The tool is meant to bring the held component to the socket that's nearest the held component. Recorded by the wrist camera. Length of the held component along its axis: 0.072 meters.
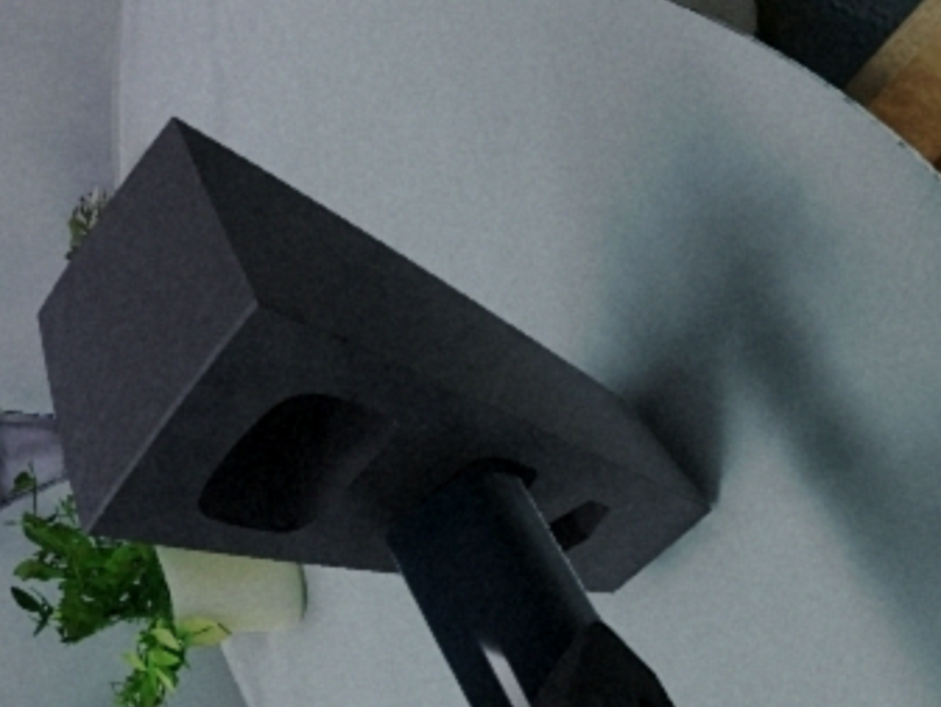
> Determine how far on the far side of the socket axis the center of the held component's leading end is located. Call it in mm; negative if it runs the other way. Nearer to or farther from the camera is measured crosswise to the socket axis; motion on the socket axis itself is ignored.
-9.1
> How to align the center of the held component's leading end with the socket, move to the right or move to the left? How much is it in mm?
Right, 1.9 mm
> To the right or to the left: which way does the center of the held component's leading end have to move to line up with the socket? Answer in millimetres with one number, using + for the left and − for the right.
-1.9
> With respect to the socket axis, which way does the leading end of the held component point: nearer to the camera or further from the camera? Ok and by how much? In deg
Nearer, 7°
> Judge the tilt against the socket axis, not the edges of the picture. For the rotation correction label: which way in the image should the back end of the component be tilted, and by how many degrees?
Right, 3°
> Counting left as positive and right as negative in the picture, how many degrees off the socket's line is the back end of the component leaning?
3°
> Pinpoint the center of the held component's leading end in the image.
(449, 508)
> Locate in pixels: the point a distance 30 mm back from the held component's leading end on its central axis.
(540, 673)
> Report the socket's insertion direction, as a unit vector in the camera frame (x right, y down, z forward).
[-0.52, -0.74, 0.43]
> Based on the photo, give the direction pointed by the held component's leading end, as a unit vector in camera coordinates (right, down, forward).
[-0.48, -0.81, 0.33]
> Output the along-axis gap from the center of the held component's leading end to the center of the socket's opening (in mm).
3.2 mm
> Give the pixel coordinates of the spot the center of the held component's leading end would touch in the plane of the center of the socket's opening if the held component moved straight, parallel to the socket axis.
(440, 493)
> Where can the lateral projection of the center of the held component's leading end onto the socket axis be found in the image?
(472, 523)
